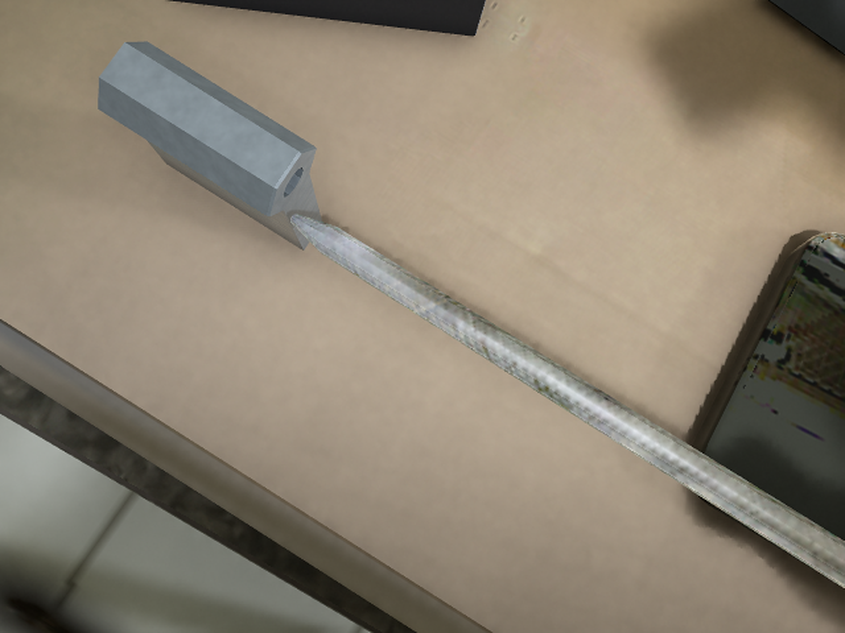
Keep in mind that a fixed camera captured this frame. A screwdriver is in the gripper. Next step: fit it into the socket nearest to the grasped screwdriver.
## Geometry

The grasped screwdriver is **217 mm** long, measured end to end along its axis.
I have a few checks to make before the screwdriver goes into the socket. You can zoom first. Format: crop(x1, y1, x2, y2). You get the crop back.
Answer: crop(210, 150, 380, 320)
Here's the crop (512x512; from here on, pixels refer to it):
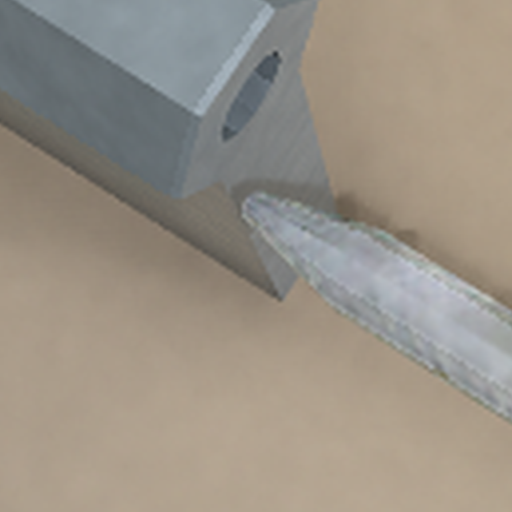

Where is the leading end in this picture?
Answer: (252, 205)

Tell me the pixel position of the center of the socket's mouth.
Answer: (250, 96)

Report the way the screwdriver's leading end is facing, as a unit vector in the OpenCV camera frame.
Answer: [-0.78, -0.50, 0.38]

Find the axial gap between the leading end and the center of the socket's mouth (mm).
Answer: 3.0 mm

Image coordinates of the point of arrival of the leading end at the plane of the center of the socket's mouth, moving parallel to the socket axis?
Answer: (211, 178)

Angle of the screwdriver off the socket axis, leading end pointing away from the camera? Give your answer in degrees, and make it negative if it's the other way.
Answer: 19

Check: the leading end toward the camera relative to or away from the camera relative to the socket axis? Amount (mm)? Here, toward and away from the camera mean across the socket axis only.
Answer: Away, 2.4 mm

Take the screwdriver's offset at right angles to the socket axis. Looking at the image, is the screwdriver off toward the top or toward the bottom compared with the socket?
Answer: It's off toward the bottom of the image.

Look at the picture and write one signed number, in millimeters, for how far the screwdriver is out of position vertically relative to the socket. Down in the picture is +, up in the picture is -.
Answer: +5.4 mm

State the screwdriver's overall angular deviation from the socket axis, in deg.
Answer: 19°
